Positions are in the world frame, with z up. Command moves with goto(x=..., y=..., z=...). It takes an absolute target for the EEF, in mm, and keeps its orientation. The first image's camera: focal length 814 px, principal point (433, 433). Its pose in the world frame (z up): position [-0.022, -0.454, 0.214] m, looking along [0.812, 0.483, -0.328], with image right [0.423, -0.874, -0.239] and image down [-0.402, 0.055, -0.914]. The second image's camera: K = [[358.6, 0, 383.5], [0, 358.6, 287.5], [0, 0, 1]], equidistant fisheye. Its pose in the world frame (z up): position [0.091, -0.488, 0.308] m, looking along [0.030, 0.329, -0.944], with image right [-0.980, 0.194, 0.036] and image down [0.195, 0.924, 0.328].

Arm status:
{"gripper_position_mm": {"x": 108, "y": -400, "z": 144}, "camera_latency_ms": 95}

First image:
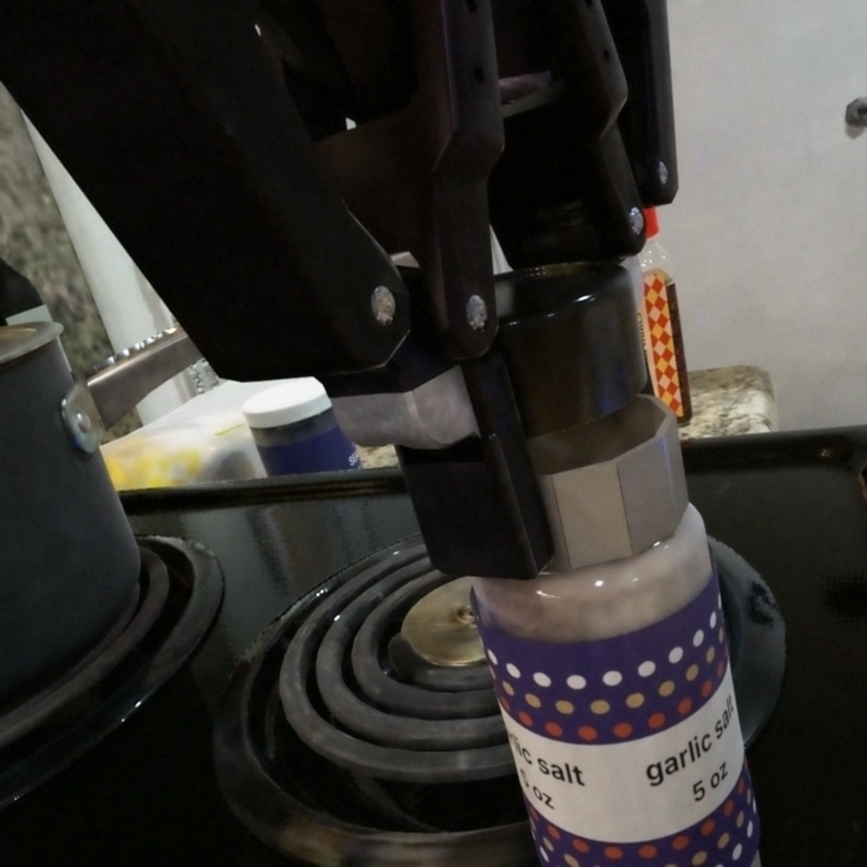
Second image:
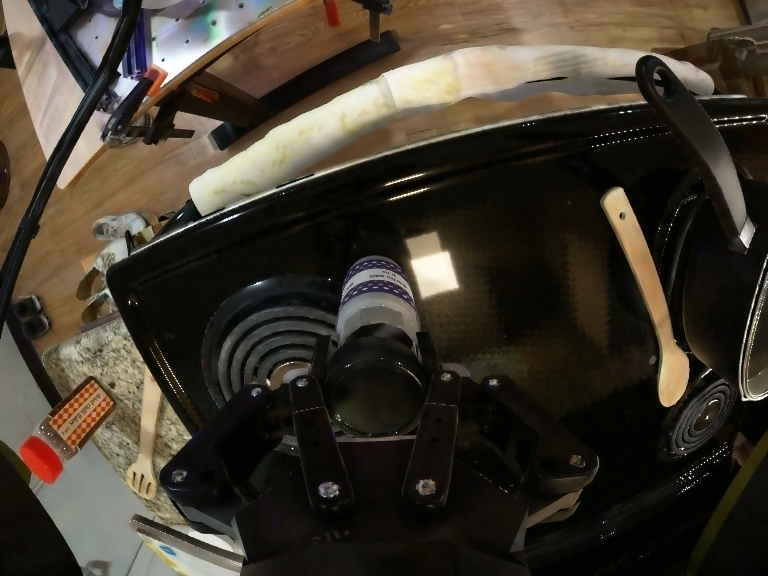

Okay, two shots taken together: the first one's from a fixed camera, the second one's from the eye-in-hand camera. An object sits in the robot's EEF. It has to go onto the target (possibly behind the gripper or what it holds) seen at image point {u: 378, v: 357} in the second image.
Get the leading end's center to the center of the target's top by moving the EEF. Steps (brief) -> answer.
Now at {"x": 108, "y": -400, "z": 144}
Move by {"x": -4, "y": -8, "z": -5}
x: 108 - 4 = 104
y: -400 - 8 = -408
z: 144 - 5 = 139
=> goto(x=104, y=-408, z=139)
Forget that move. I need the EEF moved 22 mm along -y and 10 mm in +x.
goto(x=118, y=-422, z=144)
